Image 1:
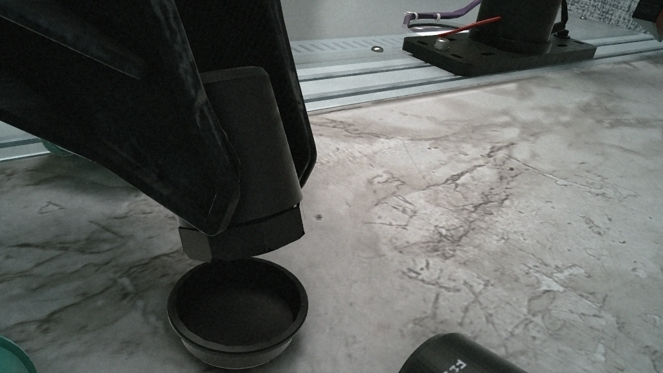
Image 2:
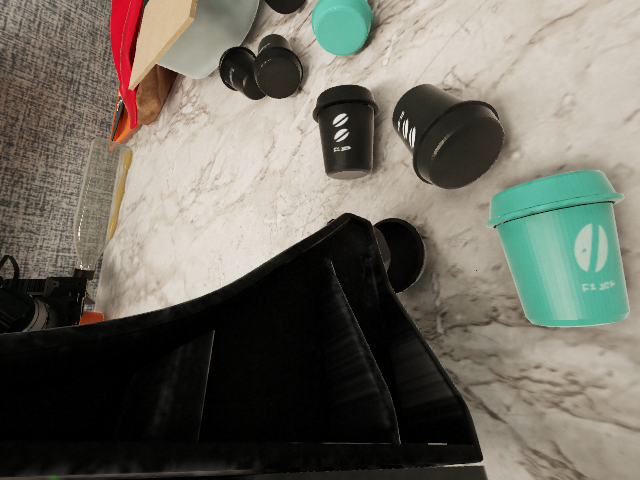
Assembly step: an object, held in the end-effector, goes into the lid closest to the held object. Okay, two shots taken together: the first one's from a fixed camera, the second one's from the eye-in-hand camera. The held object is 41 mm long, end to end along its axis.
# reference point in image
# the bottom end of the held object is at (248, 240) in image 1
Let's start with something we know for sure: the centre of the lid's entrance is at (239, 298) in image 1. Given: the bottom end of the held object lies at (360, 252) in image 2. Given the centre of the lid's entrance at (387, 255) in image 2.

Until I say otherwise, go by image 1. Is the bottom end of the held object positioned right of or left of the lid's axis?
Right
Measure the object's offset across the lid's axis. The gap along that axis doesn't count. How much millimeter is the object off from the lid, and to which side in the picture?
1.5 mm to the right
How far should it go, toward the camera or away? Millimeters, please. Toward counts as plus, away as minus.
+1.6 mm
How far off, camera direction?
1.6 mm too far from the camera.
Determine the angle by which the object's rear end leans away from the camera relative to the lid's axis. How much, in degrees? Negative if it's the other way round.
21.6
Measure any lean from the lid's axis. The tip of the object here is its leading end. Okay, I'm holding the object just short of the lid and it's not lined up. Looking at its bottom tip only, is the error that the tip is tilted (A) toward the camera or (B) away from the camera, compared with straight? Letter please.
A
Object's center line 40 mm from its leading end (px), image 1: (213, 78)
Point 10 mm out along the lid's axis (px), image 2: (374, 252)
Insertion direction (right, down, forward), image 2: [0.71, 0.16, 0.69]
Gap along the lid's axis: 17.9 mm
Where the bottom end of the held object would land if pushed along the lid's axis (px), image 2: (383, 257)
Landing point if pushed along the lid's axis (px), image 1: (245, 294)
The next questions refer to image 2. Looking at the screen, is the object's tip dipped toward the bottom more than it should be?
No
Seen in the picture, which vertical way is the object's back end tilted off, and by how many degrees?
Down, 24.5°
